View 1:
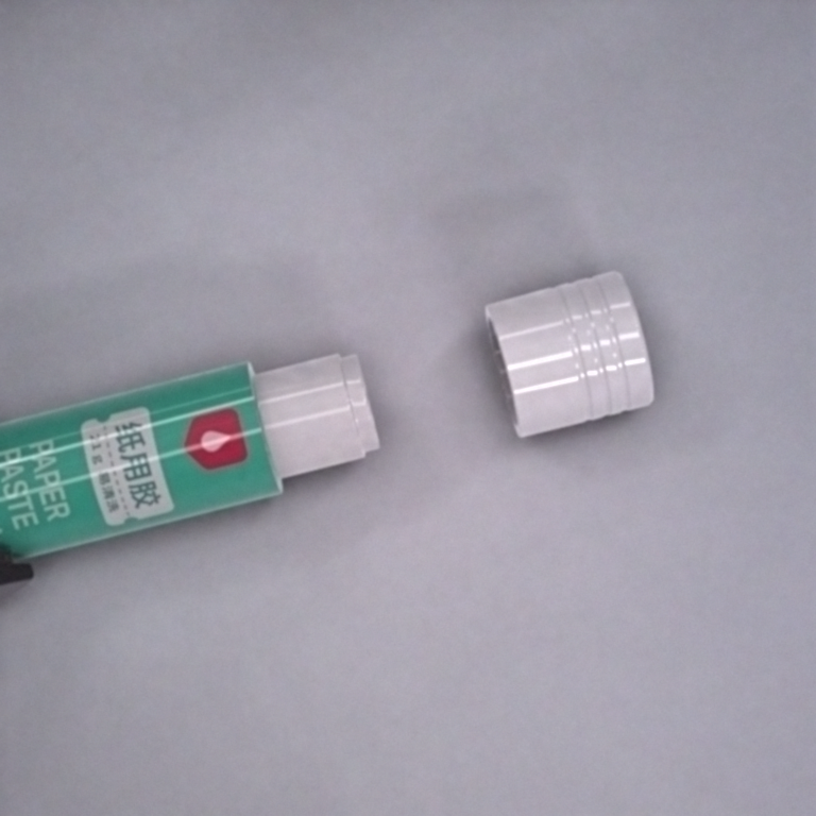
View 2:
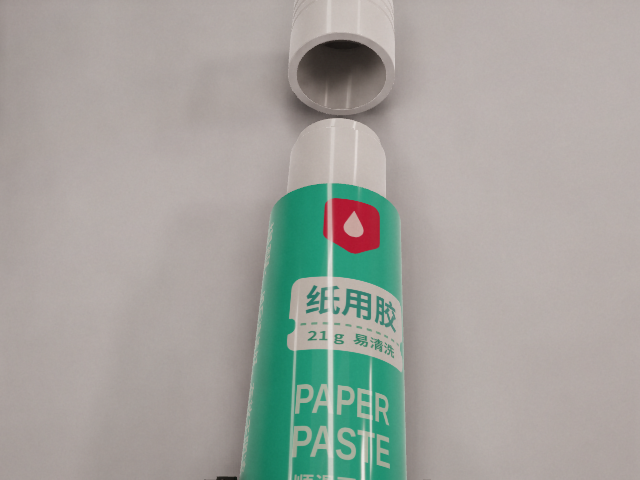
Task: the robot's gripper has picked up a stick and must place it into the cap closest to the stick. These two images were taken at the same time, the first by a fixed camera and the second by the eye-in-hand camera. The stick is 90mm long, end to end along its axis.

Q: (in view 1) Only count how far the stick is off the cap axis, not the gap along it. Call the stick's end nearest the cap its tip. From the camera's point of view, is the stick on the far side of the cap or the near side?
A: The near side

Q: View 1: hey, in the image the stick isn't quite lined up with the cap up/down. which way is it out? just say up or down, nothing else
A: up
